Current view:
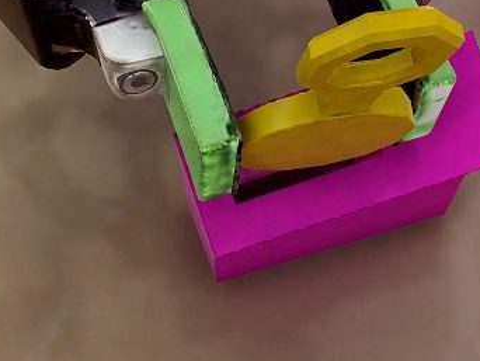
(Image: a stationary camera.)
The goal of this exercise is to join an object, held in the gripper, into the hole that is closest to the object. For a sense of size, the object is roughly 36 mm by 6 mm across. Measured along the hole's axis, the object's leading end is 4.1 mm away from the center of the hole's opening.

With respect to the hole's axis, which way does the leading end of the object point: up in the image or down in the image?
Down

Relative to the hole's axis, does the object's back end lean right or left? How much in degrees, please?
Right, 5 degrees

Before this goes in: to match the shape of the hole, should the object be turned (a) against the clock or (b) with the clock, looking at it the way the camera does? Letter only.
a

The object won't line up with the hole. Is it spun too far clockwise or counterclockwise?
It's spun 11° too far clockwise.

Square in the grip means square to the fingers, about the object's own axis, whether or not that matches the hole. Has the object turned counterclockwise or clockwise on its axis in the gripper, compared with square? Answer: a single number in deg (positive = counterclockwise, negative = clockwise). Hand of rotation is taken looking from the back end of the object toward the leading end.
-10

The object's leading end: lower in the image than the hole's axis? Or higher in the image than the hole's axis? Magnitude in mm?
Higher, 2 mm

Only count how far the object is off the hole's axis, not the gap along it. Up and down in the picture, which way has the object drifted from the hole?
Up

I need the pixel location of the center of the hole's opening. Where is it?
(304, 166)

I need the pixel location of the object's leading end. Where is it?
(300, 155)

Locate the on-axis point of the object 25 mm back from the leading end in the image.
(327, 120)

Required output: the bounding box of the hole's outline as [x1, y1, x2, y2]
[226, 127, 384, 204]

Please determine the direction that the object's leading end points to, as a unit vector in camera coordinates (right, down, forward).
[-0.02, 0.16, 0.99]

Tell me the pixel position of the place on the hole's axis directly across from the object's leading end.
(307, 163)

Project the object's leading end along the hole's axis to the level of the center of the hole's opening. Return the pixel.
(298, 158)
